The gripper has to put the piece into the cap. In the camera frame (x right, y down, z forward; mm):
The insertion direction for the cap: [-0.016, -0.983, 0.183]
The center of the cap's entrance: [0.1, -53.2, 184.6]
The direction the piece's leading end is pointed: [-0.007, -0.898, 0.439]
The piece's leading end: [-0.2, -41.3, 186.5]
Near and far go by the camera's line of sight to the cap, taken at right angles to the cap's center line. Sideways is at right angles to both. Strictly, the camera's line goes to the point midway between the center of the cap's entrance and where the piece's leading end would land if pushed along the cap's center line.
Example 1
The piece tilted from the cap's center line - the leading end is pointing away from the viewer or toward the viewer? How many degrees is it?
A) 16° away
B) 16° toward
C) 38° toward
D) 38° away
A
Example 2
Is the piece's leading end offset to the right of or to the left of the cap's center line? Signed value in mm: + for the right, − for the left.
-1
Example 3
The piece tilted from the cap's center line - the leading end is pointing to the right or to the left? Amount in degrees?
0°
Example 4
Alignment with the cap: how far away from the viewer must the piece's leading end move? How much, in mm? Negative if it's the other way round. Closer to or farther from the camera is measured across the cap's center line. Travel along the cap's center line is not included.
-4
